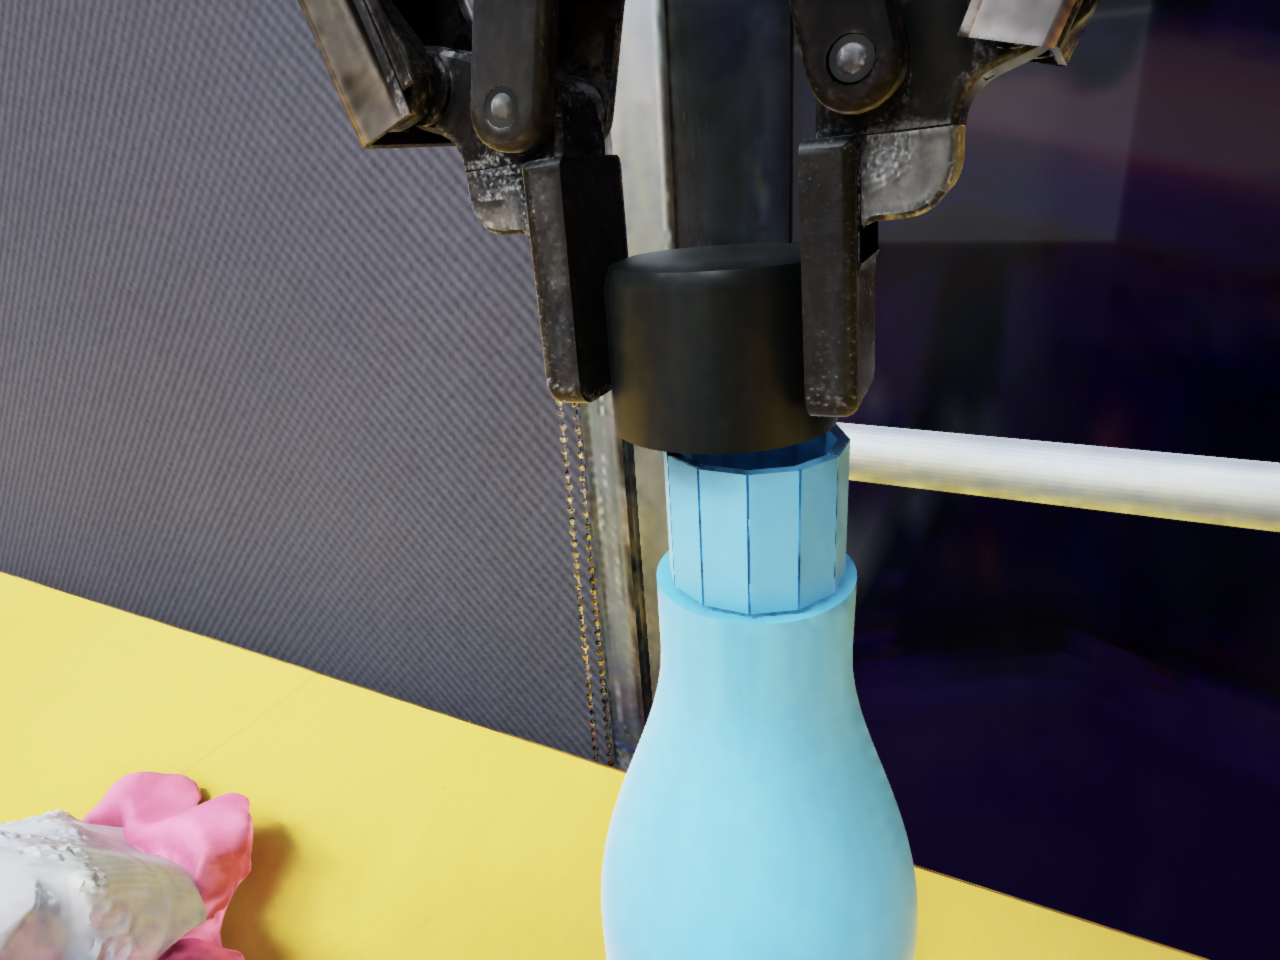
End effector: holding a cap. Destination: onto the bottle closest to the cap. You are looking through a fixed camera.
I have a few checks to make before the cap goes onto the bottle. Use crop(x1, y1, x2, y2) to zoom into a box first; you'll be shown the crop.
crop(480, 80, 970, 570)
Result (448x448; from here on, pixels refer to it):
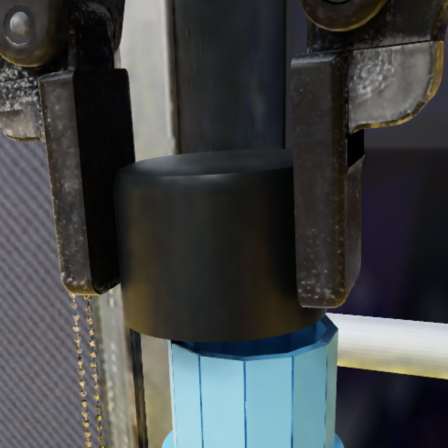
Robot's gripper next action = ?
Swing the cap's upper end 3° toward the viewer, pivoting on its lower end. Shift the cap 5 mm to the right. Then slide it straight on.
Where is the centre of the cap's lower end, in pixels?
[223, 311]
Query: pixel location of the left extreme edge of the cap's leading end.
[124, 315]
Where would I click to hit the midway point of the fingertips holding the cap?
[214, 293]
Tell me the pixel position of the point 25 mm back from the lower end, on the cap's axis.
[218, 174]
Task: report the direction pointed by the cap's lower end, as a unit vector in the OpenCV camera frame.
[0.07, 0.94, 0.33]
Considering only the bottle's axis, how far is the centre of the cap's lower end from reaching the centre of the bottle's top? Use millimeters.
4 mm
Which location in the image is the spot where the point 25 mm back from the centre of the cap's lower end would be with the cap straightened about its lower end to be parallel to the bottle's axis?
[220, 175]
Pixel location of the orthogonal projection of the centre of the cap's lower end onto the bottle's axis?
[250, 309]
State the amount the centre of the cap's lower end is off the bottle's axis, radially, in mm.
5 mm
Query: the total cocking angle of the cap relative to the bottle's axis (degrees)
3°
